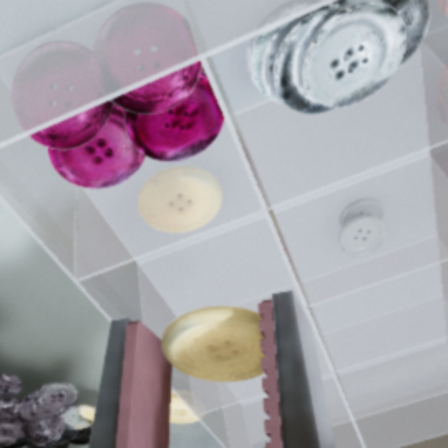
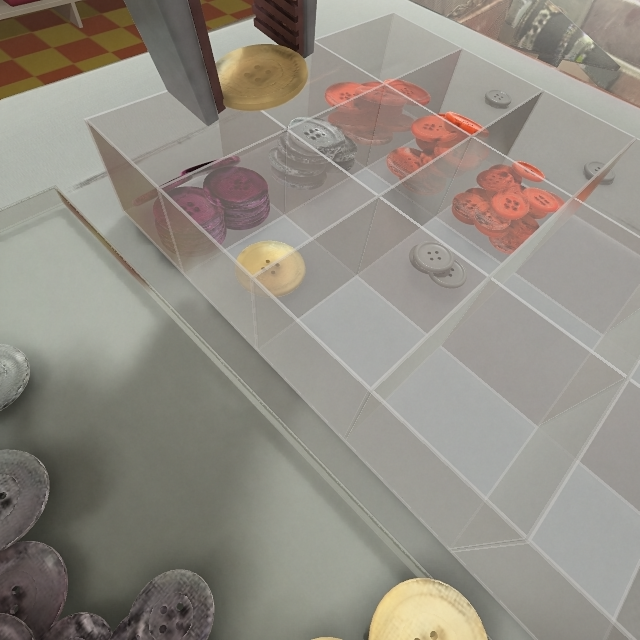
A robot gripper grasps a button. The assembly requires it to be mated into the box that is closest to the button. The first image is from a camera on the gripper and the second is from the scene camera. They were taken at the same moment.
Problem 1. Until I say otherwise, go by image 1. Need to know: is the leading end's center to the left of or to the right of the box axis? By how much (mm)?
right, 4.0 mm
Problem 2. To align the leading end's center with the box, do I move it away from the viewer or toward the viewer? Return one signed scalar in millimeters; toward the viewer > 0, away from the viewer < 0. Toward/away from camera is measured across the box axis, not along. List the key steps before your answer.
Image 1: leading end at (222, 340), box at (198, 295)
Image 2: leading end at (259, 81), box at (272, 192)
Let g be the gap along the axis, d the offset away from image 1's camera, and s the offset to the right in image 1
s ≈ 4.0 mm
In image 1 it looks 11.9 mm out along the axis: 0.79 g + 0.62 d - 0.01 s = 11.9
In image 2 it looks 31.4 mm out along the axis: 0.76 g - 0.58 d + 0.29 s = 31.4
Solving: g = 27.6 mm, d = -15.9 mm
=> -15.9
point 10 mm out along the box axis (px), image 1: (203, 322)
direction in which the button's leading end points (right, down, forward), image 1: [0.05, -0.71, 0.70]
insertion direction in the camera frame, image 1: [-0.13, -0.70, 0.70]
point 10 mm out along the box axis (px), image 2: (271, 167)
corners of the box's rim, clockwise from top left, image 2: (160, 188), (286, 130), (376, 195), (252, 275)
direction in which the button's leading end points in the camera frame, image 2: [0.06, 0.47, 0.88]
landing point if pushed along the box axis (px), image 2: (261, 161)
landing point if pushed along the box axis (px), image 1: (205, 257)
